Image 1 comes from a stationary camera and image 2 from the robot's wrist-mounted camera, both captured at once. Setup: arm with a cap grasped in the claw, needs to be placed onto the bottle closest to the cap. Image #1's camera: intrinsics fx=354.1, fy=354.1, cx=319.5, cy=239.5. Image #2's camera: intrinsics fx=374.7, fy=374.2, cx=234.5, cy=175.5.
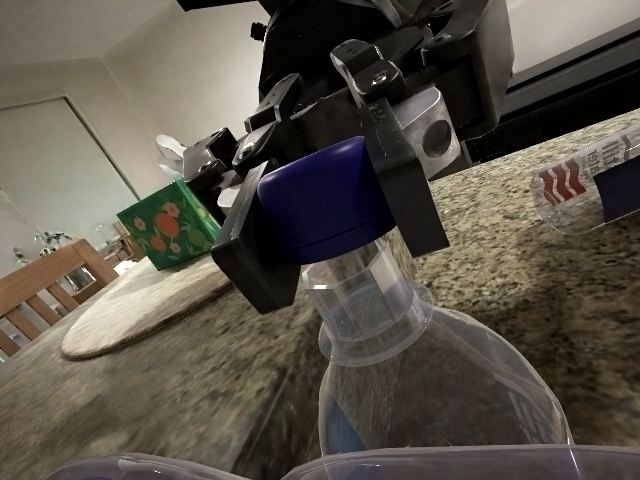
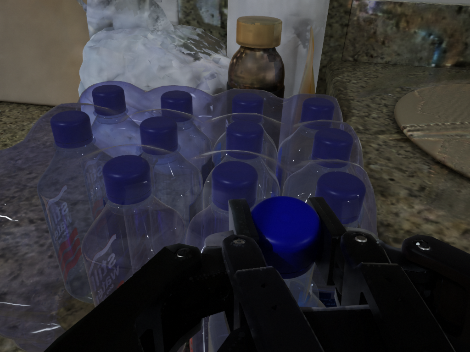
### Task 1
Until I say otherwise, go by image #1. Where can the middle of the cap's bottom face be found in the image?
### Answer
(343, 237)
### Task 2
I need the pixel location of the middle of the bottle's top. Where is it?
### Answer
(342, 260)
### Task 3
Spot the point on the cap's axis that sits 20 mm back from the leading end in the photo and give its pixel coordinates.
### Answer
(311, 158)
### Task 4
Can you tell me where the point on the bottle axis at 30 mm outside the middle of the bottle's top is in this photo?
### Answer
(283, 151)
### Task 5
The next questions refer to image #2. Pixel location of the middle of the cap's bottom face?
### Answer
(281, 250)
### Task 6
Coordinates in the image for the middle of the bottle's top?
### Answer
(287, 260)
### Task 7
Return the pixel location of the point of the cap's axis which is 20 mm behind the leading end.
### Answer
(284, 218)
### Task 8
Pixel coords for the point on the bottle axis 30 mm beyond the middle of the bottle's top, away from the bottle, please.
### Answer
(296, 205)
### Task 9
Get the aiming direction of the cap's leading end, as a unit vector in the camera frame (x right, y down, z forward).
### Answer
[0.01, 0.76, 0.65]
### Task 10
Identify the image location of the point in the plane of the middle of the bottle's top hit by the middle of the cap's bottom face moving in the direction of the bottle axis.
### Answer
(280, 260)
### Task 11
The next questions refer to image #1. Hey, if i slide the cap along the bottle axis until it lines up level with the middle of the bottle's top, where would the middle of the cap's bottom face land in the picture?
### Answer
(354, 256)
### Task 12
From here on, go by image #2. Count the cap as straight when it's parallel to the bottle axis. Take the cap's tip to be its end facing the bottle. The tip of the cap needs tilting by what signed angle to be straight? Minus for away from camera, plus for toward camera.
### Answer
+9°
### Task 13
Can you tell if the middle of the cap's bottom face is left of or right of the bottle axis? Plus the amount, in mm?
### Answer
Left, 3.3 mm
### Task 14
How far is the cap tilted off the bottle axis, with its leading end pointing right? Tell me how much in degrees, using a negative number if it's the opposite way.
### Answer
1
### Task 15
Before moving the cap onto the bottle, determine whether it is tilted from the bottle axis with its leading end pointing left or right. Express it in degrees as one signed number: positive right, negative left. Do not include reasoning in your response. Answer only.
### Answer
1
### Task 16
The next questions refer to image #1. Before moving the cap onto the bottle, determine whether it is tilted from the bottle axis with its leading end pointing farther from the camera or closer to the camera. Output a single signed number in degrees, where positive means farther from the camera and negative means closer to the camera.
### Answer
-8
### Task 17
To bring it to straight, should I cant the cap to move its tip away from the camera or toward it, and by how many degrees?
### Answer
Tip away from the camera, 8°
